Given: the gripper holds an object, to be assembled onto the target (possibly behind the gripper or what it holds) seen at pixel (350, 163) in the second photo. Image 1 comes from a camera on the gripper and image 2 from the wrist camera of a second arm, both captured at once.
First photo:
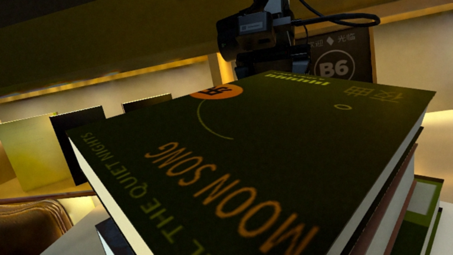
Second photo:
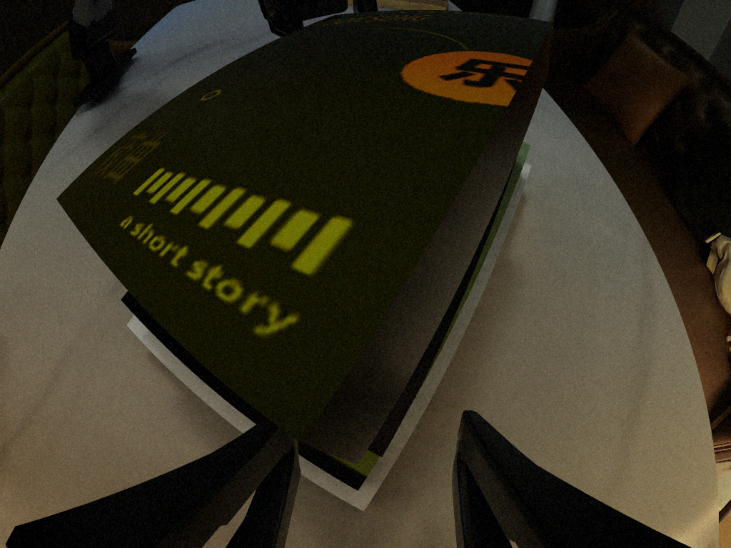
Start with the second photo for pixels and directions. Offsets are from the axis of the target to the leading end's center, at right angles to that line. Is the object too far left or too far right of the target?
left
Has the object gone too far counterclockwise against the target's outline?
No
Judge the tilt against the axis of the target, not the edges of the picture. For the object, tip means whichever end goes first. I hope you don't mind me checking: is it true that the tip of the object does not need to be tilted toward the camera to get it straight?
Yes
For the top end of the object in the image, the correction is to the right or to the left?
right
